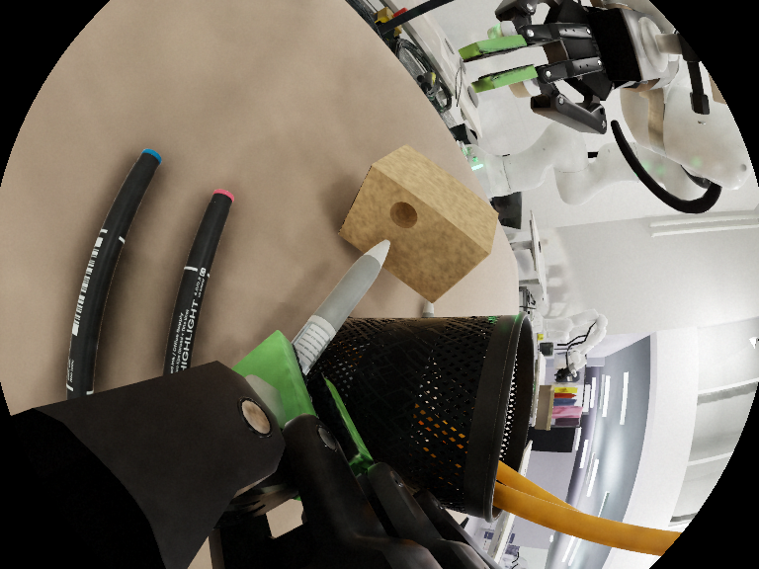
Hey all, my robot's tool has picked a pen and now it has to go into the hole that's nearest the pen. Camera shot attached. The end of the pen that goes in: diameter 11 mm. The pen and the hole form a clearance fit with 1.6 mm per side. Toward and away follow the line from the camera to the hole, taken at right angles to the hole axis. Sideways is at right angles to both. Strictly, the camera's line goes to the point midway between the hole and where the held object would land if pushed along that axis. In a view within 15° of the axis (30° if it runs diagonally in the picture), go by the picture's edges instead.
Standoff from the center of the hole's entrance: 14.3 mm
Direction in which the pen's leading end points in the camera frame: [0.46, -0.67, 0.59]
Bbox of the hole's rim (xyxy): [389, 201, 417, 228]
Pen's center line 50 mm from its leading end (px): (323, 324)
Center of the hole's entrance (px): (403, 215)
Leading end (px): (387, 242)
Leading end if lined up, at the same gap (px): (391, 229)
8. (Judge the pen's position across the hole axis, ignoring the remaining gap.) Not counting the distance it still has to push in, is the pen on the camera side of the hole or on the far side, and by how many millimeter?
On the far side, 7.5 mm.
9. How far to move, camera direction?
7.5 mm toward the camera.
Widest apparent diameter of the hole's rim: 30 px
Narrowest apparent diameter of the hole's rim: 24 px
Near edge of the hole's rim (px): (411, 205)
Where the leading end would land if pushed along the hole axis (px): (399, 227)
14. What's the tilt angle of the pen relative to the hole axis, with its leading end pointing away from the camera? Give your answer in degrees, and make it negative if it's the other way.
-5
